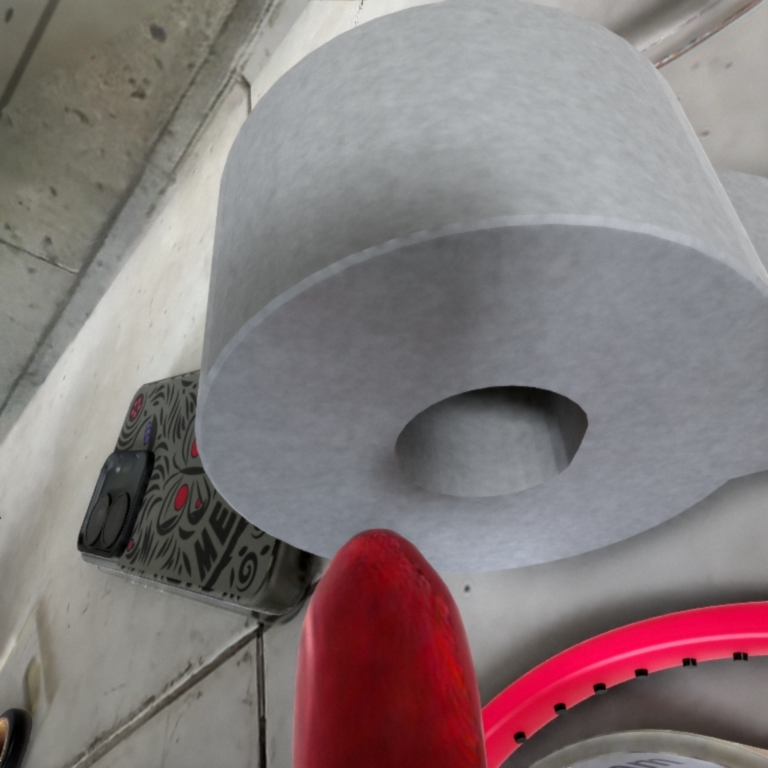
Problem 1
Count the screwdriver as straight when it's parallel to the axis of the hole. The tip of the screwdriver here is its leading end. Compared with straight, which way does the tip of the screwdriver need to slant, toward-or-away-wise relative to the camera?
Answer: Away from the camera

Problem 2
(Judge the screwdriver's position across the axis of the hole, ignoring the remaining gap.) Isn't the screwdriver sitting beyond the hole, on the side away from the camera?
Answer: No

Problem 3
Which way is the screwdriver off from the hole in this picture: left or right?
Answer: left

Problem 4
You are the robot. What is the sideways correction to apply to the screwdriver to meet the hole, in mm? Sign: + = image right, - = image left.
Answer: +16.0 mm
